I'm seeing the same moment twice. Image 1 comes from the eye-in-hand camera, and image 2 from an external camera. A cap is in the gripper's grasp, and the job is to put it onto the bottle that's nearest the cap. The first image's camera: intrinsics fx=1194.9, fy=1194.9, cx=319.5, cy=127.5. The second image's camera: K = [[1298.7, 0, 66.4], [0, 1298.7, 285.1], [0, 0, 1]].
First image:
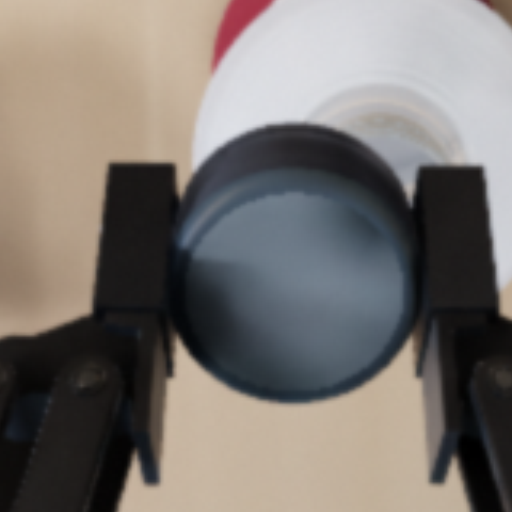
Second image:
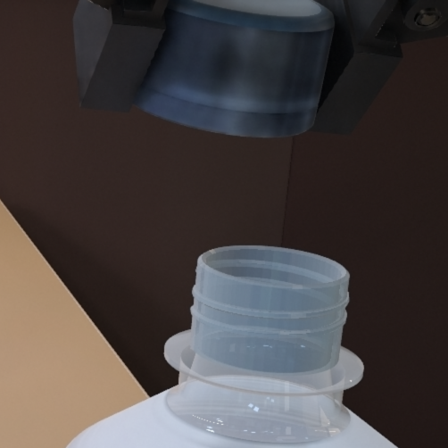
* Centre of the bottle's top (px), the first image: (379, 209)
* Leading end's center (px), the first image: (294, 234)
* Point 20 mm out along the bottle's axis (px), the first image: (381, 246)
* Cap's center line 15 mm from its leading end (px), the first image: (294, 285)
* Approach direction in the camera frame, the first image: [0.04, -0.18, 0.98]
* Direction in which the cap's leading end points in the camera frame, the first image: [-0.02, -0.31, 0.95]
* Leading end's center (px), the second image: (216, 106)
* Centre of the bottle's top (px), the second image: (273, 264)
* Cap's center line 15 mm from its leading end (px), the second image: (235, 12)
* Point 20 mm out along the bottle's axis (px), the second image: (287, 143)
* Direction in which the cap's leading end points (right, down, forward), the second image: [-0.15, 0.91, 0.40]
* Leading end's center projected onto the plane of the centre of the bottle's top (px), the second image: (201, 259)
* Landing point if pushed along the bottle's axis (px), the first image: (303, 190)
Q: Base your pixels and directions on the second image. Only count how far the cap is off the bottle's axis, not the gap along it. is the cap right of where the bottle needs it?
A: no
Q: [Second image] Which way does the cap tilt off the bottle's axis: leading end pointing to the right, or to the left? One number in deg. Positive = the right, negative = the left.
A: -6
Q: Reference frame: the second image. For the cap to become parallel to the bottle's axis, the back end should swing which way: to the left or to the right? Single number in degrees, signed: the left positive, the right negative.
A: +6
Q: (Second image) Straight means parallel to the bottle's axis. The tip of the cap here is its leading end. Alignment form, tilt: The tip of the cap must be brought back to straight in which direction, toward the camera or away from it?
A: The tip must be brought back 7° toward the camera.
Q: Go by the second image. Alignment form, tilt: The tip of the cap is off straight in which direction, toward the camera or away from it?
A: The tip is off straight by 7° away from the camera.
